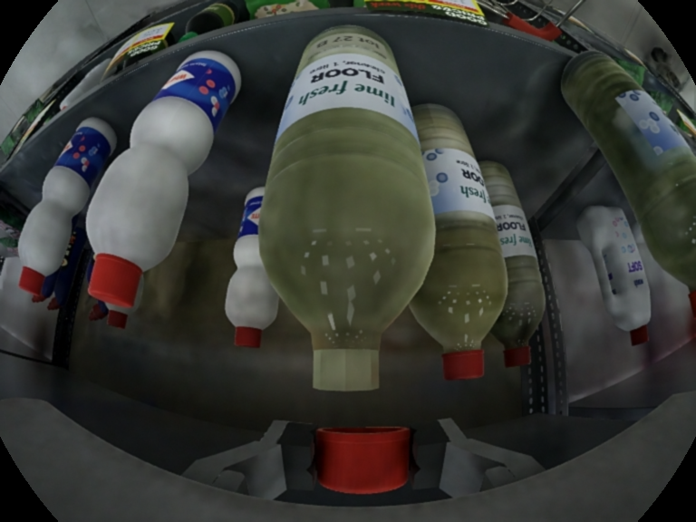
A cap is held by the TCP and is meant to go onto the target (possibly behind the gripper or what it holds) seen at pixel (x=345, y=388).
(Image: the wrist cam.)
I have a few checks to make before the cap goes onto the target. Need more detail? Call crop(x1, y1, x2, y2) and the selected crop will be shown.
crop(280, 332, 470, 522)
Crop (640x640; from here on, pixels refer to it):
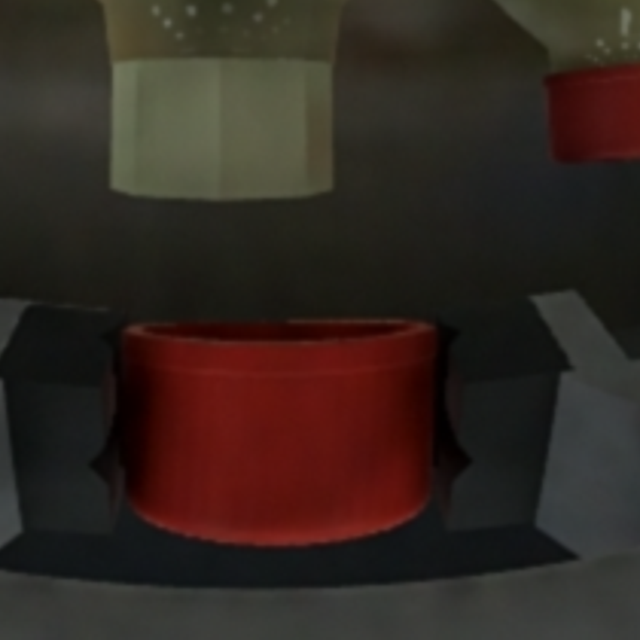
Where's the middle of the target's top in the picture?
[220, 191]
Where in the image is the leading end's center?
[279, 330]
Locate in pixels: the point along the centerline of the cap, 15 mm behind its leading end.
[278, 471]
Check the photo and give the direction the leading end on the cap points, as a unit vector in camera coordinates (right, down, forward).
[0.01, -0.85, 0.53]
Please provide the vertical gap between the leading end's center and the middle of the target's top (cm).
1.3 cm
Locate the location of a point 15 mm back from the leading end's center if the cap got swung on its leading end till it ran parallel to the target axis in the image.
[278, 465]
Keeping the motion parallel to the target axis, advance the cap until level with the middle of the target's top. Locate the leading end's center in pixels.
[279, 202]
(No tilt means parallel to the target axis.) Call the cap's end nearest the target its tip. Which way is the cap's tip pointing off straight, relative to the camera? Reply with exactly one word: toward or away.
away
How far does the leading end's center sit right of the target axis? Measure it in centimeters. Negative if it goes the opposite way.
0.6
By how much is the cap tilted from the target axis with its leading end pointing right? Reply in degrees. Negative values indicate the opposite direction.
0.1
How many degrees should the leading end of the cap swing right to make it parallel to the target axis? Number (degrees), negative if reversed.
-0.1
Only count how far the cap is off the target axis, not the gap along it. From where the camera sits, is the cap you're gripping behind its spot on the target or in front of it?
In front
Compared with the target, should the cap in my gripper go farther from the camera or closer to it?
It should go farther from the camera.
